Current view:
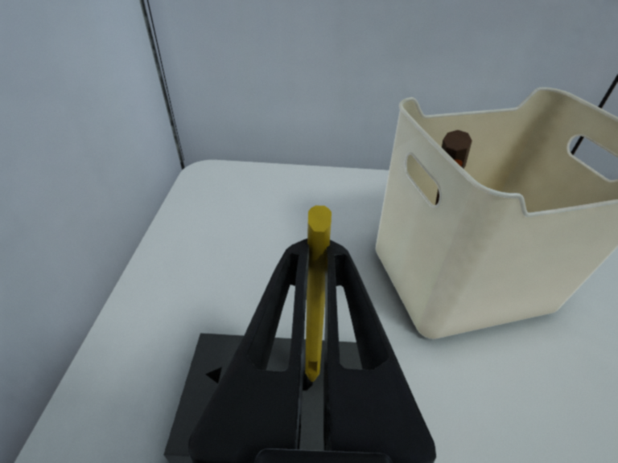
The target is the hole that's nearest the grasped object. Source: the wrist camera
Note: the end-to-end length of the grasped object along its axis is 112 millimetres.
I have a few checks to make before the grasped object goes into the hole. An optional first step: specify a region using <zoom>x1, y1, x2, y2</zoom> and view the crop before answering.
<zoom>260, 320, 360, 420</zoom>
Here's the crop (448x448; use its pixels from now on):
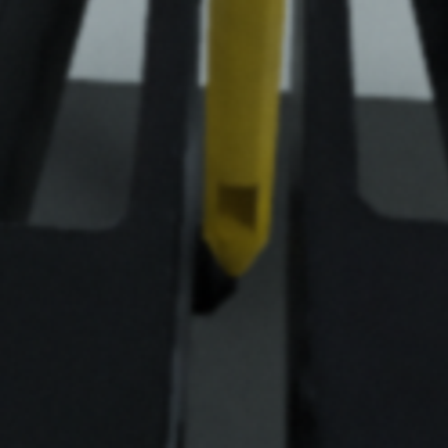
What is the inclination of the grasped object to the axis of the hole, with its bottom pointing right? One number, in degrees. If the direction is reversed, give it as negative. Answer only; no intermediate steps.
1
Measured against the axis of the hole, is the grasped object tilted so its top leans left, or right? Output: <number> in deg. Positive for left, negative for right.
1
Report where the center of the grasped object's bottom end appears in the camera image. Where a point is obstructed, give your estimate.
(234, 265)
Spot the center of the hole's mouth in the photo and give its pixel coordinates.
(193, 268)
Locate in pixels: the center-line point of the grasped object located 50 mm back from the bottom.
(245, 27)
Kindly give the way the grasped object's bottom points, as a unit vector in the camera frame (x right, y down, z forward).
[-0.01, 0.73, 0.69]
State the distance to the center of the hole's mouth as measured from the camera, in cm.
20.1 cm
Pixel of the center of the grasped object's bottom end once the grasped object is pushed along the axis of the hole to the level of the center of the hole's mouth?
(233, 273)
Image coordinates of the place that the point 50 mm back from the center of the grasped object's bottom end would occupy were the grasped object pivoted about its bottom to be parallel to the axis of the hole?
(255, 23)
